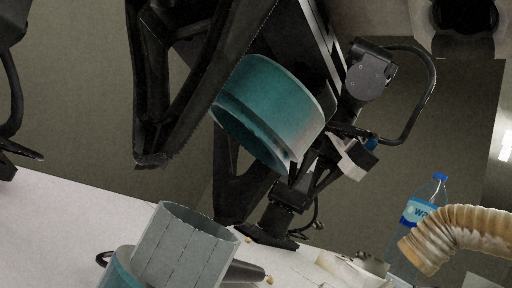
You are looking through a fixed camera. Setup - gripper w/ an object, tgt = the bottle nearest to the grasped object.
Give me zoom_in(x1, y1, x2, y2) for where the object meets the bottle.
zoom_in(100, 10, 360, 270)
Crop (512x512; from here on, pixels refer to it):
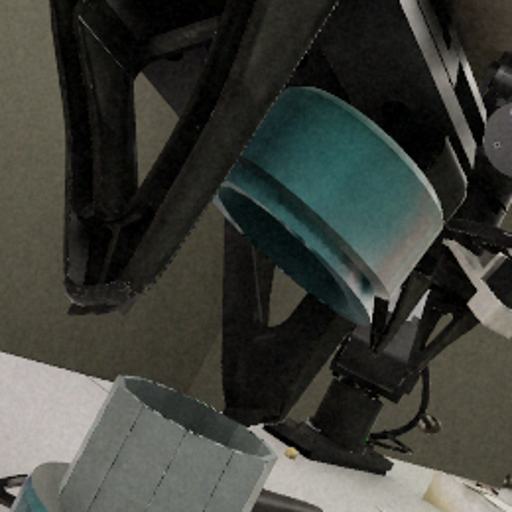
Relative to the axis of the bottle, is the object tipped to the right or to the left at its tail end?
Right
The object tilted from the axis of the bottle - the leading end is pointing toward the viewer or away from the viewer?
Toward
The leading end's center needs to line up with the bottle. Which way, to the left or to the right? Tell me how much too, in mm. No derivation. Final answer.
Right, 0.6 mm
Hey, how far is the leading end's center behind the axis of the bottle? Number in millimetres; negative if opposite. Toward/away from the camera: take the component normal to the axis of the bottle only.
5.7
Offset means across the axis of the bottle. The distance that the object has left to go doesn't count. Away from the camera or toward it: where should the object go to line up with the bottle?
Toward it
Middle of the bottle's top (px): (198, 416)
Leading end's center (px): (281, 249)
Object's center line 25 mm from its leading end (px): (367, 157)
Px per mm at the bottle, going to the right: 5.8
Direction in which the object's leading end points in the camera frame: [-0.66, 0.72, -0.20]
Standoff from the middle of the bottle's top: 32.9 mm
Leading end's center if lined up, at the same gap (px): (285, 248)
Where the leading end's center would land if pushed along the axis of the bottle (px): (198, 409)
